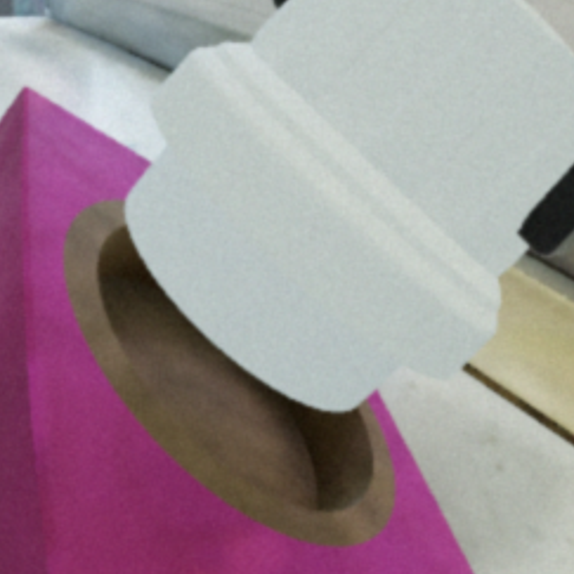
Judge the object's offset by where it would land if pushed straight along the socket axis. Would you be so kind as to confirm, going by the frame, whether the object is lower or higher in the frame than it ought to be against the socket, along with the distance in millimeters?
Higher, 7.8 mm
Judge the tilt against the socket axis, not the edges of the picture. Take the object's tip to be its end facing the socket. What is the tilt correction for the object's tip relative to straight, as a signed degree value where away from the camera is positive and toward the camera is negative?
+1.7°
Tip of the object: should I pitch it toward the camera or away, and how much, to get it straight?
Away, 1.7°
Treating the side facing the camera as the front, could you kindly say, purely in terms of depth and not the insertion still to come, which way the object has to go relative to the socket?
Toward the front
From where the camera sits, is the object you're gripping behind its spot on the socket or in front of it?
Behind
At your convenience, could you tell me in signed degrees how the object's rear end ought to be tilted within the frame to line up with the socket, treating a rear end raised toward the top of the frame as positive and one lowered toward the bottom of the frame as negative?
-2.1°
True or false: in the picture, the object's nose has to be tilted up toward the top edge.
True
